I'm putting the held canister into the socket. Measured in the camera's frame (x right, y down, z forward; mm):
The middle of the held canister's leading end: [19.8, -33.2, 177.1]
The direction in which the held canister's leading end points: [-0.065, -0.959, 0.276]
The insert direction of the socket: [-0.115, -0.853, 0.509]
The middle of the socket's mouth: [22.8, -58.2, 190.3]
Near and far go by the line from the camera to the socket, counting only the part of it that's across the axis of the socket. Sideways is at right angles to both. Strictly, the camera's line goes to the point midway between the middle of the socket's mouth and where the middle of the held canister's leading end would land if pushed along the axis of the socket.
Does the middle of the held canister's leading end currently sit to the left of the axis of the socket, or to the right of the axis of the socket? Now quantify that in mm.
Left, 6.4 mm
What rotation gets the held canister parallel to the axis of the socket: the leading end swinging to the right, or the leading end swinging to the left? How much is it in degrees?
Left, 6.4°
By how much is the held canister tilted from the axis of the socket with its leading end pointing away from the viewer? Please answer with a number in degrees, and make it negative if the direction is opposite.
-13.6
